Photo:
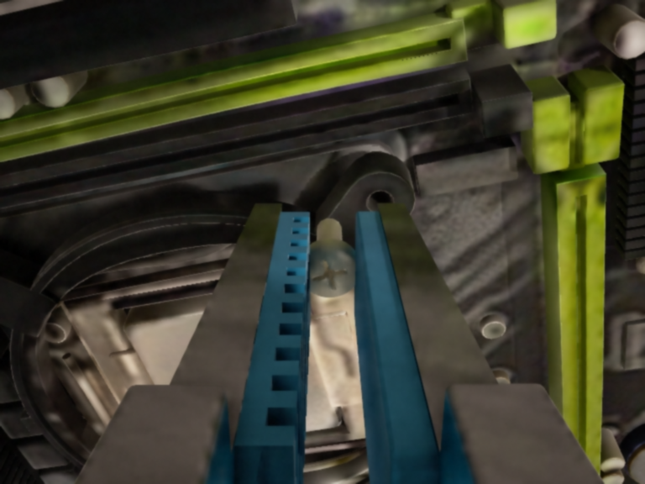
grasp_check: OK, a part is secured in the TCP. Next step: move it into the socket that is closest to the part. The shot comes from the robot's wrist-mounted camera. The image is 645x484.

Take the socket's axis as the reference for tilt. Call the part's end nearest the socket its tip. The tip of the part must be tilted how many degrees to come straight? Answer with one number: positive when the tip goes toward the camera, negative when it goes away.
+8°
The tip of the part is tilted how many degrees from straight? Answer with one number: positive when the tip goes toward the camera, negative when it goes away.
-8°
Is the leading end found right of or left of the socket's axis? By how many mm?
Left, 9 mm
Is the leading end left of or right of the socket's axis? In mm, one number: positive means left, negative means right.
9
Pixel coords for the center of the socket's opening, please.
[380, 202]
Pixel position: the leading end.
[329, 228]
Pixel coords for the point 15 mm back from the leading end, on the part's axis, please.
[329, 274]
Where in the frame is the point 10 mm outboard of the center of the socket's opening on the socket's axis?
[384, 235]
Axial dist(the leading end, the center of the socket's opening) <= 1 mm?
No
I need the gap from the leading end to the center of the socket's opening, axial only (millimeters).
8 mm
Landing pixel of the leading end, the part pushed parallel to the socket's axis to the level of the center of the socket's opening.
[328, 203]
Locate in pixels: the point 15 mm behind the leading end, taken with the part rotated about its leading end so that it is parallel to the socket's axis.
[329, 287]
